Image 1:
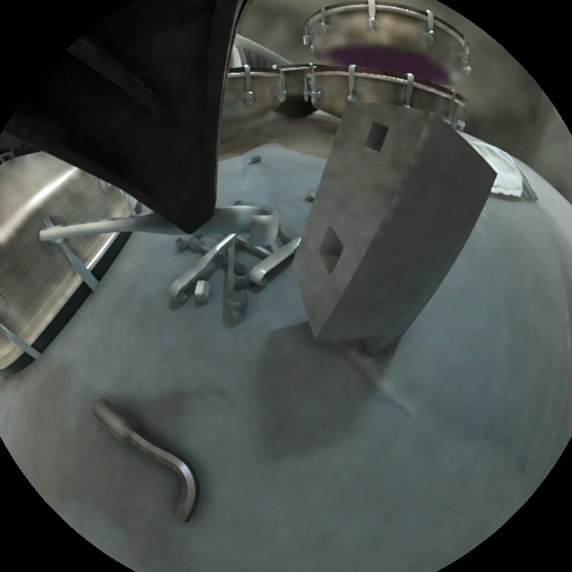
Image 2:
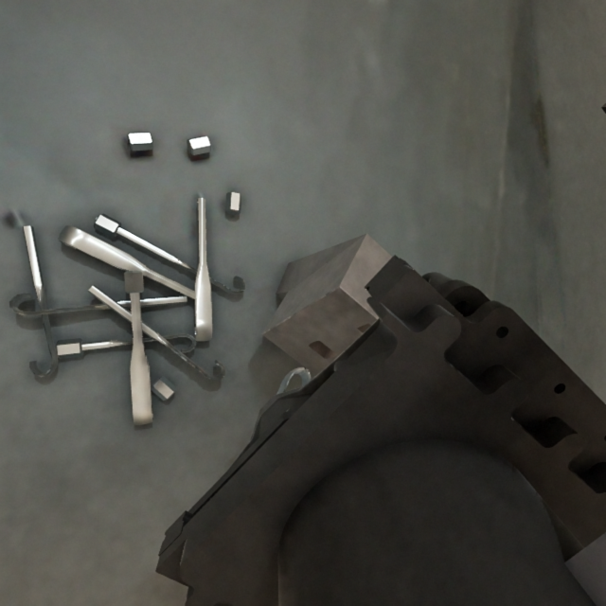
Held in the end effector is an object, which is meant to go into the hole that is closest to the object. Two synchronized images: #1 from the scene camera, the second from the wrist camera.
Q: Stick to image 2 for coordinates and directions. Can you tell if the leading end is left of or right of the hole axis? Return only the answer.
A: Left
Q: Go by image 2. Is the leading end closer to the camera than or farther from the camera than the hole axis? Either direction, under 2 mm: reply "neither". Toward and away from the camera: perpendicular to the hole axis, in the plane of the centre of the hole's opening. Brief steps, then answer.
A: Image 2: leading end at (303, 370), hole at (322, 350)
Image 1: leading end at (277, 226), hole at (330, 249)
Let g be the gap along the axis, d the offset away from image 2's camera, and s the offset to the right in image 2
s ≈ -4.6 mm
In image 2 it looks 14.4 mm out along the axis: 0.88 g + 0.48 d + 0.01 s = 14.4
In image 1 it looks -5.7 mm across the axis (down is positive): 0.98 d + 0.18 s = -5.7
Solving: g = 19.1 mm, d = -5.0 mm
Answer: Closer
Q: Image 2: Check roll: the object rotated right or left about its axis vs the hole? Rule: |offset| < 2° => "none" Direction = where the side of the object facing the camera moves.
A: Left
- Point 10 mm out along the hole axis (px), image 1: (304, 246)
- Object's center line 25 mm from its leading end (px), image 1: (202, 225)
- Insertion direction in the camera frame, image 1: [0.95, 0.04, 0.30]
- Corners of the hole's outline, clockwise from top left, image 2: (307, 344), (318, 339), (338, 355), (325, 359)
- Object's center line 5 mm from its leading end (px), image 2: (299, 378)
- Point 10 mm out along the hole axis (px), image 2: (315, 363)
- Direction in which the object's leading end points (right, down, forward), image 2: [0.43, -0.75, 0.50]
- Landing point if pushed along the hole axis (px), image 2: (317, 342)
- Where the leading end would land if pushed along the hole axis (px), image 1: (327, 233)
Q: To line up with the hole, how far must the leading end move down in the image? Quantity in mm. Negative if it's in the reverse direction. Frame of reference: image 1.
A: +5.6
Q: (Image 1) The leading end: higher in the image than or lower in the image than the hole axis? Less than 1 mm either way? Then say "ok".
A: Higher
